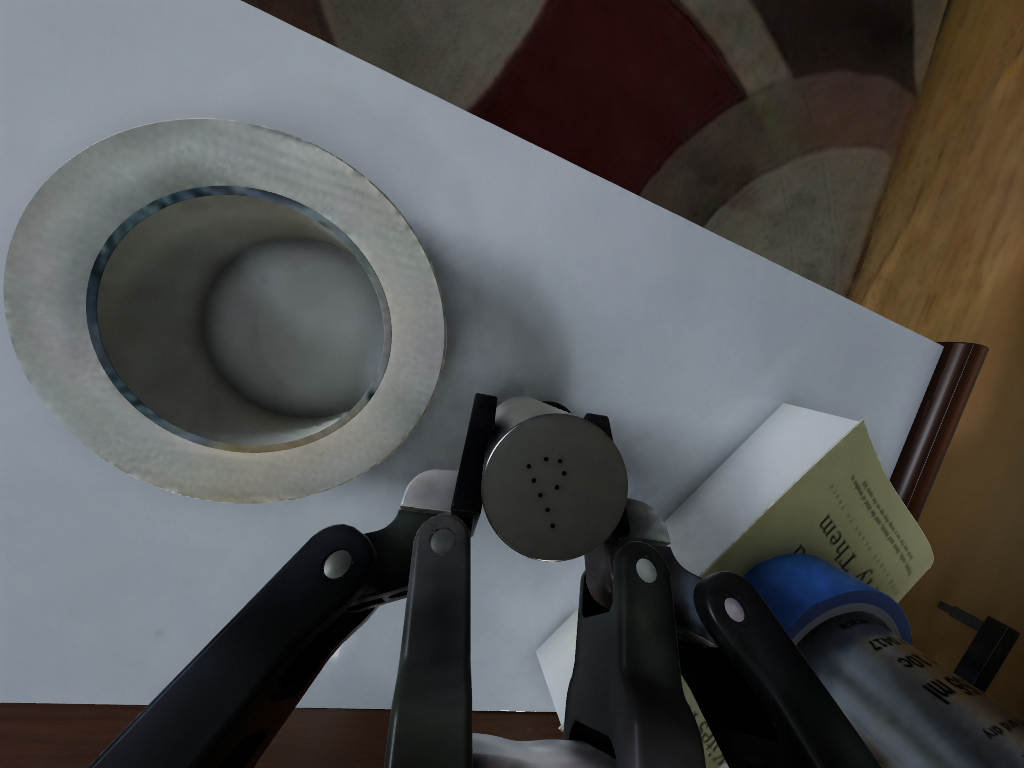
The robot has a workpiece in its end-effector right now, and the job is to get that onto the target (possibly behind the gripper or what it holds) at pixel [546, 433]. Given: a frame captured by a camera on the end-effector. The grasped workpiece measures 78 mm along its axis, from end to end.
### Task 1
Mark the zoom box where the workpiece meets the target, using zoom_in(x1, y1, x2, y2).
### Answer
zoom_in(350, 330, 690, 670)
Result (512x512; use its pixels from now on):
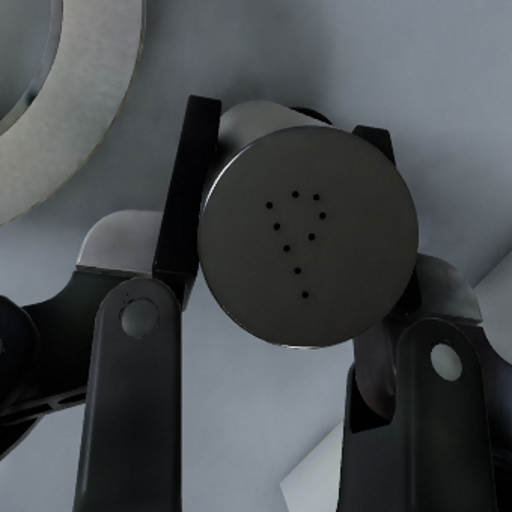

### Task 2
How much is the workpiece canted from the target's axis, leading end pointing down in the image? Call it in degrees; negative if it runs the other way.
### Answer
7

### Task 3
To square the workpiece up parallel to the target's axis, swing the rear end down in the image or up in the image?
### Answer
down

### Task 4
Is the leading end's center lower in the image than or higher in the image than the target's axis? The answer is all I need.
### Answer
higher

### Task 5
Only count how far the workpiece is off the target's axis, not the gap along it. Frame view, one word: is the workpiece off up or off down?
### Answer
up

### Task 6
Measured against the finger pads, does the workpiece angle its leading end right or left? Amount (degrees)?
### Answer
right, 1 deg

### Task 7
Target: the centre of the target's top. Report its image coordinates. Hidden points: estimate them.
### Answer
[296, 155]

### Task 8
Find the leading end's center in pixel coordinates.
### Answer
[258, 150]

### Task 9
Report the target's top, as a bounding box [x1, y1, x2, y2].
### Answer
[248, 107, 341, 201]

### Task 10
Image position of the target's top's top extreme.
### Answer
[297, 107]

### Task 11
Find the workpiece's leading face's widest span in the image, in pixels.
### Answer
101 px

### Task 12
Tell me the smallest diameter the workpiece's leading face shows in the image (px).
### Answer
99 px

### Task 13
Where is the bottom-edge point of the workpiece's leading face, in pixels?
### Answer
[258, 200]

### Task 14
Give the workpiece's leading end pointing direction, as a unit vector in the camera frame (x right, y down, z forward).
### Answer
[-0.06, -0.01, 1.00]

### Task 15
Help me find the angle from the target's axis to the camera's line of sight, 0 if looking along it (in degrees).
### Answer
25 deg

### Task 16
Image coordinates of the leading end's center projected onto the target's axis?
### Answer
[304, 162]

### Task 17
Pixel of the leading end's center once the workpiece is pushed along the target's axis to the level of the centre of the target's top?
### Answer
[252, 143]
